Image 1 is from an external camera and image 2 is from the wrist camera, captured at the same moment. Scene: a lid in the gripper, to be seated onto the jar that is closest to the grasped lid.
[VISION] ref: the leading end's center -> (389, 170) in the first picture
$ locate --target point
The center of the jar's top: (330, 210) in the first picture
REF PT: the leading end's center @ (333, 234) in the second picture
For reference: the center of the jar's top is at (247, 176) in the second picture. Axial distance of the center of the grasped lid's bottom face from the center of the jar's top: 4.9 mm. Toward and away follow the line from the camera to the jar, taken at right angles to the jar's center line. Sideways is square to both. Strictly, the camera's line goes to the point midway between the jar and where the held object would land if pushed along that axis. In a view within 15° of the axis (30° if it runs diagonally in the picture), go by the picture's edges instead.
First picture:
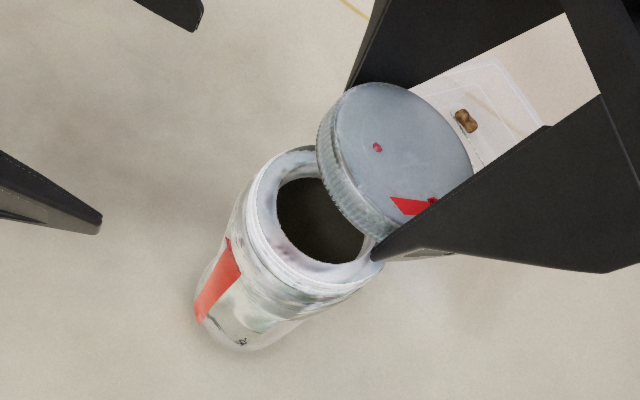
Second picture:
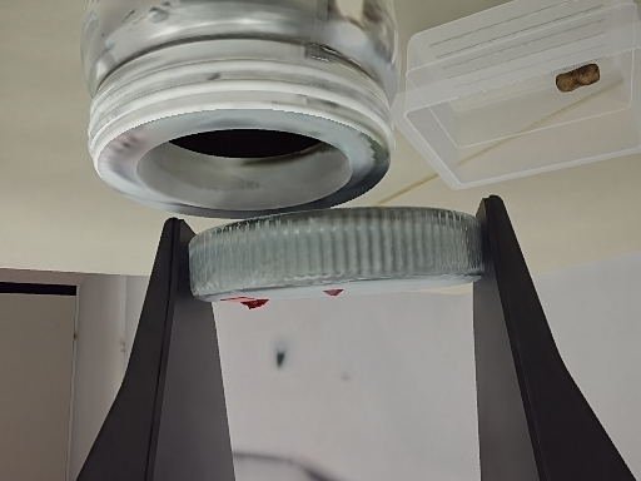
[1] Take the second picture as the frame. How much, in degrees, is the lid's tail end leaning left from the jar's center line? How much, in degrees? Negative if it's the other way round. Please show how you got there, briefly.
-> Leading end at (333, 234)
10 mm back along its center line: (337, 288)
If it were straight, that would be at (337, 287)
The difference has a component of 1.0 px right
At about 5.49 px/mm, that's 1.0 / 5.49 = 0.2 mm
Its tail end leans asin(0.2 / 10) = 1° that way, so its leading end points left
Final answer: -1
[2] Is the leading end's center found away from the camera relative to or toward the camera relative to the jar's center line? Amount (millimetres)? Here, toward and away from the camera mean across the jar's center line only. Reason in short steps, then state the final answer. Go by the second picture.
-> The second picture: leading end at (333, 234), jar at (247, 176)
The first picture: leading end at (389, 170), jar at (330, 210)
Let g be the gap along the axis, d the offset away from the second picture's camera, and s the offset to the right in the second picture
s ≈ 14.2 mm
In the second picture it looks 10.8 mm out along the axis: 0.93 g + 0.37 d - 0.03 s = 10.8
In the first picture it looks 5.1 mm across the axis (right is positive): 0.78 d - 0.63 s = 5.1
Solving: g = 4.9 mm, d = 18.0 mm
Final answer: away, 18.0 mm
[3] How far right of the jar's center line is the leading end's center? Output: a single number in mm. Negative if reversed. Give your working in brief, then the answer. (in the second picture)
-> Leading end at (333, 234), jar at (247, 176)
Gap along the axis ≈ 4.9 mm
Pushed straight on, it lands at (332, 209)
Its miss has a component of 82.8 px right
Scale that way ≈ 5.83 px/mm
Offset = 82.8 / 5.83 = 14.2 mm
Final answer: 14.2
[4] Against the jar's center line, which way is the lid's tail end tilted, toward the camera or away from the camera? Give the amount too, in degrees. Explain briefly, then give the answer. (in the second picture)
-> If it were straight, the lid would be seen about 74° from end-on
It's seen about 82° from end-on
Its tail end leans 82 - 74 = 8° away from the camera, so its leading end points toward the camera
Final answer: away, 8 deg
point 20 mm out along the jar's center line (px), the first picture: (359, 178)
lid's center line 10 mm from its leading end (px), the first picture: (409, 155)
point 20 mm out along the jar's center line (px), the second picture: (250, 304)
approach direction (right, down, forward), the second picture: [-0.06, -0.96, 0.26]
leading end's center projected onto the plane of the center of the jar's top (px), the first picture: (381, 178)
